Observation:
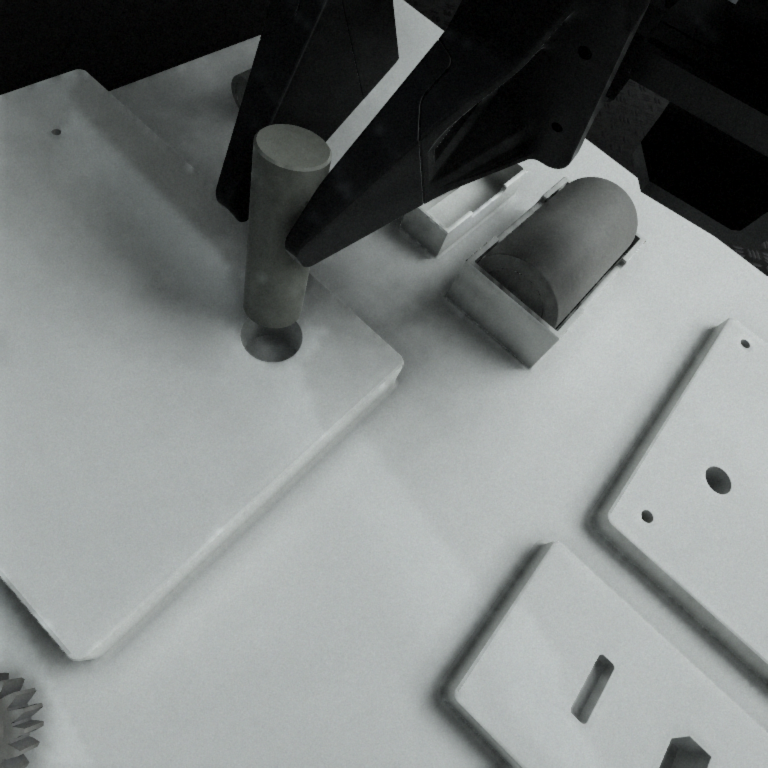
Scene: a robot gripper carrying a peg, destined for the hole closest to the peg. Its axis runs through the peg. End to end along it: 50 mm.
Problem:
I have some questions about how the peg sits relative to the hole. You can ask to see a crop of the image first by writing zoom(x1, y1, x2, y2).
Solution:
zoom(130, 90, 420, 380)
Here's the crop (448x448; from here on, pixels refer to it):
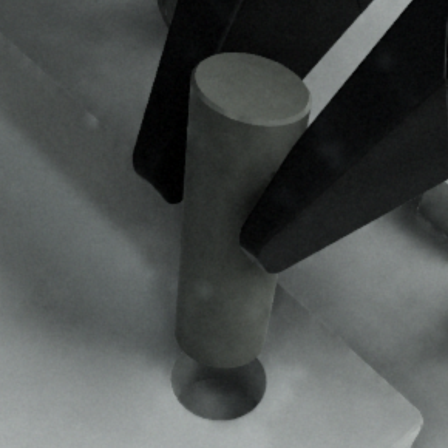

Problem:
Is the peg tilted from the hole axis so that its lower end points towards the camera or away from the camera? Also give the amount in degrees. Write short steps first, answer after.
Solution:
Lower end at [220, 336]
30 mm back along its center line: [237, 203]
If it were straight, that would be at [226, 222]
The difference has a component of 22.1 px away from the camera
At about 5.06 px/mm, that's 22.1 / 5.06 = 4.4 mm
Its top leans asin(4.4 / 30) = 8° that way, so its lower end points towards the camera
So: 8 degrees towards

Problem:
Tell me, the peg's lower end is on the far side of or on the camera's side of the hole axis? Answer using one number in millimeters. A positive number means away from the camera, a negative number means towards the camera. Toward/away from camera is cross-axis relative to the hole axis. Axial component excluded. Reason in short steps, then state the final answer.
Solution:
Lower end at [220, 336], hole at [219, 379]
Gap along the axis ≈ 2.9 mm
Pushed straight in, it lands at [219, 344]
Its miss has a component of 34.3 px away from the camera
Scale that way ≈ 4.61 px/mm
Offset = 34.3 / 4.61 = 7.4 mm
So: 7.4

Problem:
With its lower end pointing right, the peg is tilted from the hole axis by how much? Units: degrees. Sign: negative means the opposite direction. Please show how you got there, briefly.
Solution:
Lower end at [220, 336]
30 mm back along its center line: [237, 203]
If it were straight, that would be at [226, 222]
The difference has a component of 10.3 px right
At about 6.77 px/mm, that's 10.3 / 6.77 = 1.5 mm
Its top leans asin(1.5 / 30) = 3° that way, so its lower end points left
So: -3

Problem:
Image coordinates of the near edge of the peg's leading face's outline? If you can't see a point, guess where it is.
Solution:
[218, 369]

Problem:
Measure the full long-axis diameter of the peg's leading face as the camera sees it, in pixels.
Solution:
90

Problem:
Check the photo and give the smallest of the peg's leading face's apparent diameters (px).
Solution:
65

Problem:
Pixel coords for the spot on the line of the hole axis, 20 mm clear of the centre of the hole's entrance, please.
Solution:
[222, 314]

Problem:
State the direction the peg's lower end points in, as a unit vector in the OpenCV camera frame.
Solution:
[-0.26, 0.56, 0.79]

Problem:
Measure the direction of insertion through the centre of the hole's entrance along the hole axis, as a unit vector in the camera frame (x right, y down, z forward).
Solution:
[-0.22, 0.44, 0.87]
